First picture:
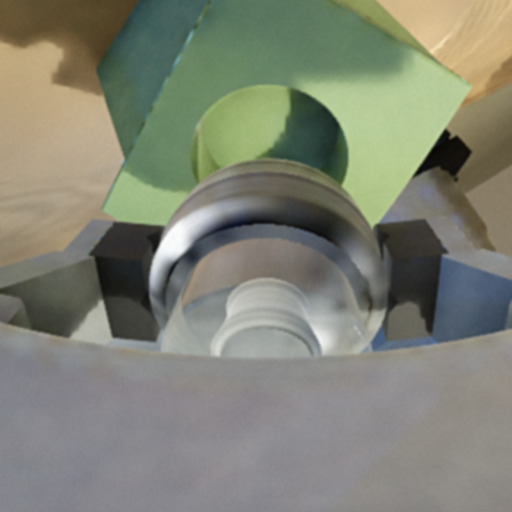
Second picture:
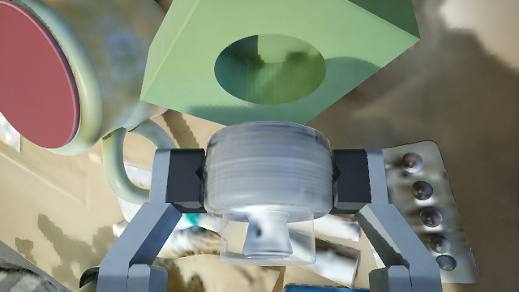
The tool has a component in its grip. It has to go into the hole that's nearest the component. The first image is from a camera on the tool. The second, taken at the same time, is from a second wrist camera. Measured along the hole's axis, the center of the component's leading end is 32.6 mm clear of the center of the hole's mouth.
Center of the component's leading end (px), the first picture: (270, 247)
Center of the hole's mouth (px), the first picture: (269, 160)
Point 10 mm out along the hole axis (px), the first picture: (268, 178)
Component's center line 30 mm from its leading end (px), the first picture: (267, 339)
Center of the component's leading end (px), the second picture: (268, 144)
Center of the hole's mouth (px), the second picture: (270, 73)
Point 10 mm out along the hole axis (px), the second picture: (270, 95)
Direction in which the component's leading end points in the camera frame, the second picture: [0.01, -0.94, 0.35]
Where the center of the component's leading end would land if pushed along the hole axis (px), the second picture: (268, 65)
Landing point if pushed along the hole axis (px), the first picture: (271, 176)
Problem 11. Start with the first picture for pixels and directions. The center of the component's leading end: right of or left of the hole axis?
Right
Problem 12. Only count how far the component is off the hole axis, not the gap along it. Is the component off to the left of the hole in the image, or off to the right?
It's off to the right.
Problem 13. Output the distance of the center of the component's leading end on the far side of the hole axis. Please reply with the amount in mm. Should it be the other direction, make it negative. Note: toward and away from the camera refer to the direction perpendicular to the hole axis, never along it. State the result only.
5
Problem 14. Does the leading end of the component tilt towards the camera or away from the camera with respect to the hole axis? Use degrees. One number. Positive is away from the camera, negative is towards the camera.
7
